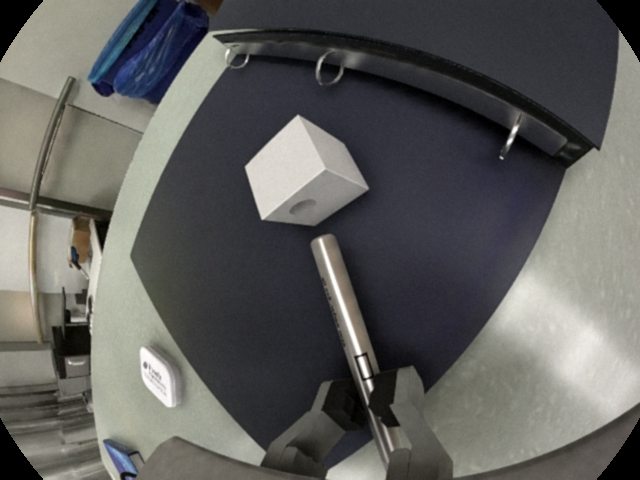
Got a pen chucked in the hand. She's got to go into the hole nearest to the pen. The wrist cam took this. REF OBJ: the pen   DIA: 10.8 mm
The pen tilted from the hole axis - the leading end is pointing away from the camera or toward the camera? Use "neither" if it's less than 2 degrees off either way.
neither

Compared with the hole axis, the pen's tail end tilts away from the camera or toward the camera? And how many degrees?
0 degrees

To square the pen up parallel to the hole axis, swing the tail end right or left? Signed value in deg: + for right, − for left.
5

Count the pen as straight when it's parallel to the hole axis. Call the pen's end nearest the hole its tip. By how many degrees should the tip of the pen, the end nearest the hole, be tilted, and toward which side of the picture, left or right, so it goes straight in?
5° to the left

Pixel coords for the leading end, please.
(322, 238)

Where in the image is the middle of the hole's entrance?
(303, 207)

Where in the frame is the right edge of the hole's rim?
(316, 201)

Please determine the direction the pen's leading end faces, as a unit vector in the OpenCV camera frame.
[-0.30, -0.91, 0.28]

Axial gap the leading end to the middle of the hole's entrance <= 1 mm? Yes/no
no

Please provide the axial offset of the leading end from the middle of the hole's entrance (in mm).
17 mm

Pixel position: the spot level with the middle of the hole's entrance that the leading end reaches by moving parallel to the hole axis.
(307, 203)

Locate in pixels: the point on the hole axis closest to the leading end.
(317, 241)

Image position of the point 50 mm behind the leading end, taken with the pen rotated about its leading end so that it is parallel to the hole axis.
(369, 351)
